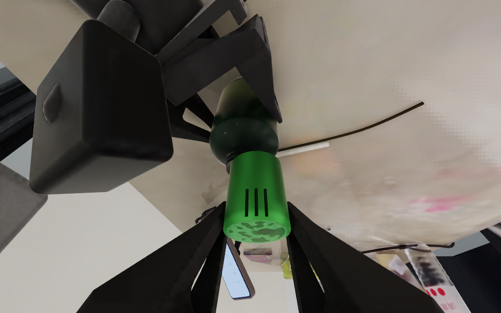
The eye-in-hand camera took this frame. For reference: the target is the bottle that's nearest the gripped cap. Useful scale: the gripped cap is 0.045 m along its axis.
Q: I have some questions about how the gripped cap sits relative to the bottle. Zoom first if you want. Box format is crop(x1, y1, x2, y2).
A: crop(200, 130, 330, 260)
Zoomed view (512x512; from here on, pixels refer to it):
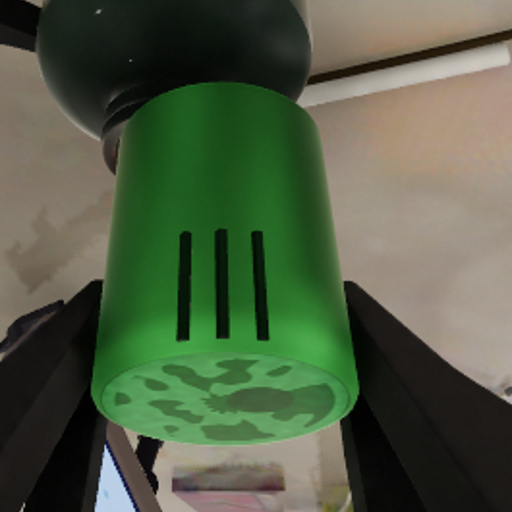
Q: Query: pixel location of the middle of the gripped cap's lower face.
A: (220, 151)
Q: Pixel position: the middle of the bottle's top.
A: (167, 160)
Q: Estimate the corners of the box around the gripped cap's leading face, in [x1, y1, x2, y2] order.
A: [119, 80, 321, 209]
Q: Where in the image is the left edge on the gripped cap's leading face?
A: (119, 148)
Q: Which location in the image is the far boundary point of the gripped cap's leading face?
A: (215, 209)
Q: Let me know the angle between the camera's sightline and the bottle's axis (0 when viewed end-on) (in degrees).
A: 51.9°
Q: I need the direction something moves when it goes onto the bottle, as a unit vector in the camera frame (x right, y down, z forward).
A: [0.03, -0.73, 0.68]
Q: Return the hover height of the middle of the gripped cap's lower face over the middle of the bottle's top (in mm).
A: 3.5 mm
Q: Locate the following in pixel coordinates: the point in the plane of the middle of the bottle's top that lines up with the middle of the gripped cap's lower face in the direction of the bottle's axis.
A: (220, 136)
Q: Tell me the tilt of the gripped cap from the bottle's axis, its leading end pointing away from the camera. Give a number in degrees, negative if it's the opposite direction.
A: 0.7
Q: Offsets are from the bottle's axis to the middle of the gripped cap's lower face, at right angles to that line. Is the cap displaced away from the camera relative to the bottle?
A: No
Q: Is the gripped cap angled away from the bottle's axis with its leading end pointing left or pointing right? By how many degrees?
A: Left, 1.0°
